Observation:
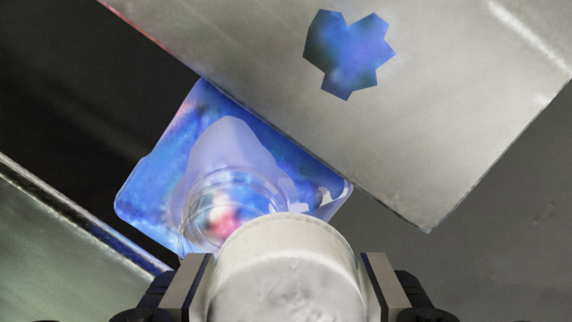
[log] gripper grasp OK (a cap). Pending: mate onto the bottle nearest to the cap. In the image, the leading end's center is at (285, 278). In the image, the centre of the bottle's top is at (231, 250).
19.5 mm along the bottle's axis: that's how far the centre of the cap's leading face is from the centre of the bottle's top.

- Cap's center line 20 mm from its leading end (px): (286, 320)
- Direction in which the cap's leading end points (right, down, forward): [-0.01, -0.31, 0.95]
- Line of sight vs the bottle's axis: 25.1°
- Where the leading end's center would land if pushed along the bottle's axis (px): (285, 249)

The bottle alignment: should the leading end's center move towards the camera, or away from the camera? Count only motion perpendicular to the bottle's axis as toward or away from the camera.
Away

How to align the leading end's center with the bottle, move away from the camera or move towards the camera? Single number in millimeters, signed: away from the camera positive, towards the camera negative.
2

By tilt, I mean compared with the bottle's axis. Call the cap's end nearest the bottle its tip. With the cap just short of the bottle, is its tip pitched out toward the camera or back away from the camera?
Out toward the camera

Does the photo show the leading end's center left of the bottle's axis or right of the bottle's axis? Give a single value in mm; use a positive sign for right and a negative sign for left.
17
